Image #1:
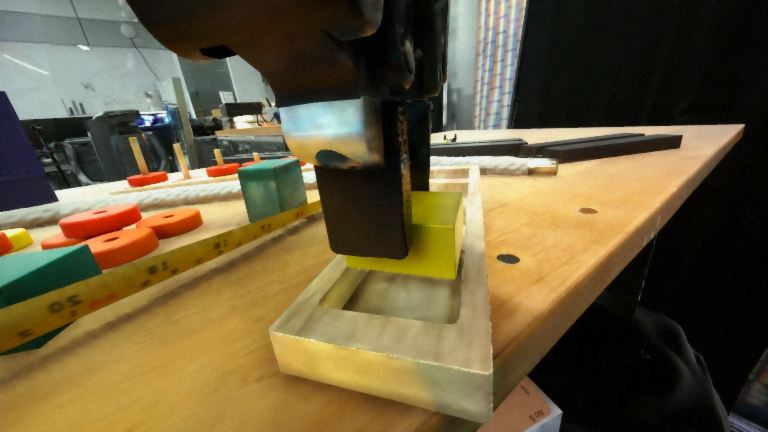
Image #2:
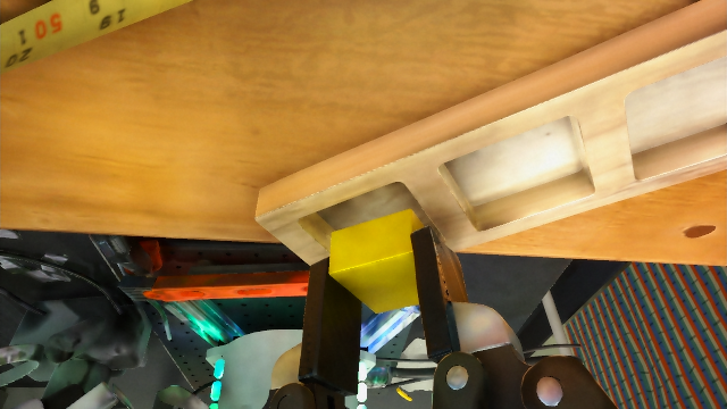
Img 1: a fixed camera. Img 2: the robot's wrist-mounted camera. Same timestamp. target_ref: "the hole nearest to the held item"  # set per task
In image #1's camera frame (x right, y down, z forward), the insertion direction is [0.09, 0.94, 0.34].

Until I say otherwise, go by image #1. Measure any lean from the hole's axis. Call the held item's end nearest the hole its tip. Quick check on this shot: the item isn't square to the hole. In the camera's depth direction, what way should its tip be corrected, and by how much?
Toward the camera, 2°
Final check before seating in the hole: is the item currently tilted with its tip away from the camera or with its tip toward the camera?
It is tilted with its tip 2° away from the camera.
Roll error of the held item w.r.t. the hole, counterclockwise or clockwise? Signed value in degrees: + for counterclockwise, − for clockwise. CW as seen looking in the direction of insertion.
-1
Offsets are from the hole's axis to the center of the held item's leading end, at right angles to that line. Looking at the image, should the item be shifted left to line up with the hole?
Yes
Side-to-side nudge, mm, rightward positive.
-3.6 mm
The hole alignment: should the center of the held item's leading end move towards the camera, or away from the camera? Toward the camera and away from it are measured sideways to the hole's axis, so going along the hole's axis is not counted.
towards
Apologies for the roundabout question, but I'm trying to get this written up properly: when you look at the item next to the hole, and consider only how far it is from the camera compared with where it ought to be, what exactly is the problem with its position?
It's too far from the camera
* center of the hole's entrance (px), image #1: (399, 274)
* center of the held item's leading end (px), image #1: (409, 249)
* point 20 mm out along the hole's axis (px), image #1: (395, 215)
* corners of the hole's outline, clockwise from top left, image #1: (366, 243), (465, 249), (458, 327), (315, 306)
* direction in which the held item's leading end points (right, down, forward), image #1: [0.09, 0.92, 0.37]
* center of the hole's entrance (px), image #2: (373, 231)
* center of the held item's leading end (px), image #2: (391, 244)
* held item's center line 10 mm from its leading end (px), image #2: (392, 270)
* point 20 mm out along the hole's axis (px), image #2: (375, 282)
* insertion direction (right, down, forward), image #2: [-0.02, -0.78, 0.63]
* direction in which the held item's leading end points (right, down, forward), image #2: [0.00, -0.79, 0.61]
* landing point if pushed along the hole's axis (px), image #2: (390, 229)
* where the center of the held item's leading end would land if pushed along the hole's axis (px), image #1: (410, 266)
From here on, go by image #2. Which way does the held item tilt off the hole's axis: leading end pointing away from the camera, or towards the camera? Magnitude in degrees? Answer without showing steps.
1° towards
